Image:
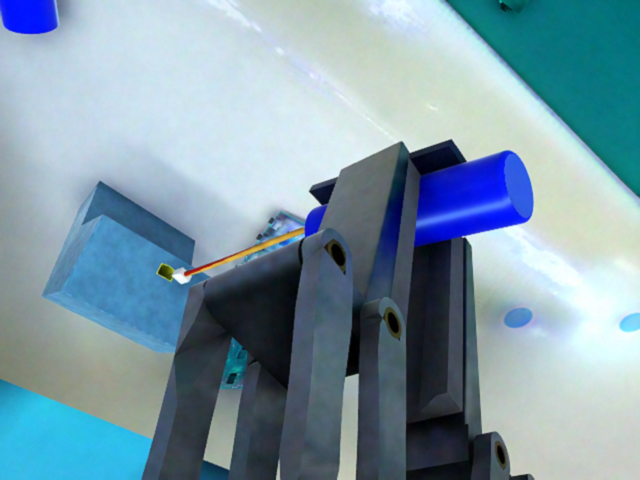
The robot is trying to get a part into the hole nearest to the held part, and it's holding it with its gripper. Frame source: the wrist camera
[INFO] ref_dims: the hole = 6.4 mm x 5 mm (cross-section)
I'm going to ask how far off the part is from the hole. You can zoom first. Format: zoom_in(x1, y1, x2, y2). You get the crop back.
zoom_in(120, 260, 220, 360)
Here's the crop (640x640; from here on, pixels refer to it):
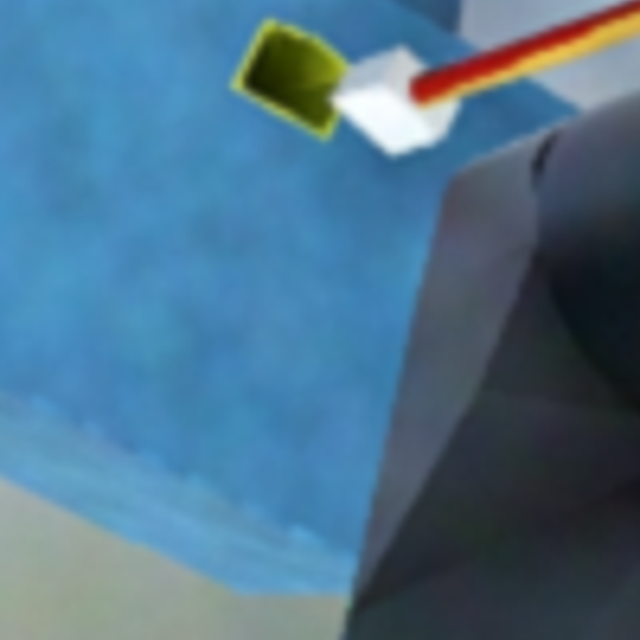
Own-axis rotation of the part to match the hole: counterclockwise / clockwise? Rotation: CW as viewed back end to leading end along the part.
counterclockwise
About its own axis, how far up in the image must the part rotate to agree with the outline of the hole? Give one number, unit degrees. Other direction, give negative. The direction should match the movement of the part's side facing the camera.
-10.3
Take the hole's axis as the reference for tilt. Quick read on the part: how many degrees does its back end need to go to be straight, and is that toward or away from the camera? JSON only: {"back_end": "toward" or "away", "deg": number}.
{"back_end": "toward", "deg": 11.6}
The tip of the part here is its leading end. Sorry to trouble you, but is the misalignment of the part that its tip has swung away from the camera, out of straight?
No
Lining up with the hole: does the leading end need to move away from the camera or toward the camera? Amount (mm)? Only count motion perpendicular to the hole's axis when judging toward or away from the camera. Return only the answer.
2 mm toward
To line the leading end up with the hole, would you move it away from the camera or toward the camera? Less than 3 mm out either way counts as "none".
none
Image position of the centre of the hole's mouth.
[297, 75]
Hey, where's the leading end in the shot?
[370, 107]
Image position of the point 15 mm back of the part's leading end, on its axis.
[519, 69]
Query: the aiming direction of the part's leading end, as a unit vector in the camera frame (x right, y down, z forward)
[-0.75, 0.19, 0.63]
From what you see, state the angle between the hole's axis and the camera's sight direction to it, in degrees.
25.0
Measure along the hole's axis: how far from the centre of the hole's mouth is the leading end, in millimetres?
6 mm
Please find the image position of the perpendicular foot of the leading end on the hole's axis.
[334, 66]
